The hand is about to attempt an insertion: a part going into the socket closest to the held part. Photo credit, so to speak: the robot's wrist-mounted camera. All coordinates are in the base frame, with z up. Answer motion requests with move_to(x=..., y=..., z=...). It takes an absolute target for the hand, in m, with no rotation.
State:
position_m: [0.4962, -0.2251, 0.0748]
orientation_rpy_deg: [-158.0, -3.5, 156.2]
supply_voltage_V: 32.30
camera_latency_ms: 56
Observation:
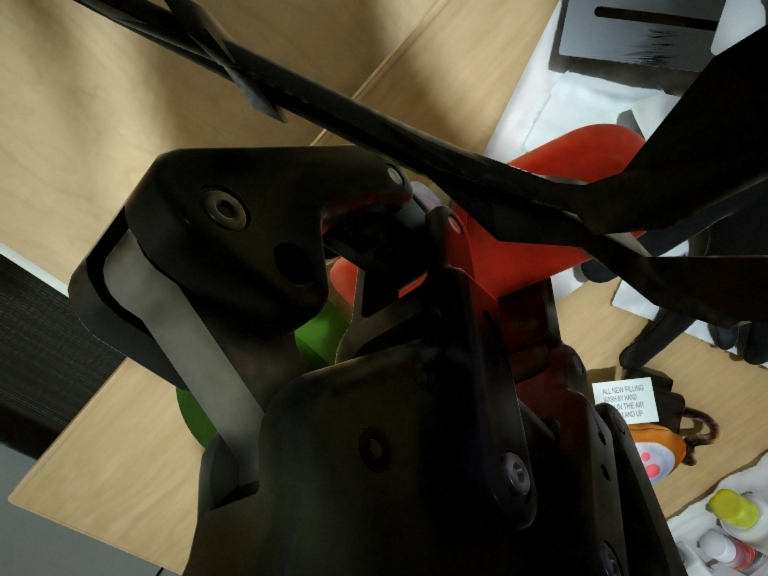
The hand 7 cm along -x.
move_to(x=0.4262, y=-0.2251, z=0.0748)
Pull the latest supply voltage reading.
32.30 V
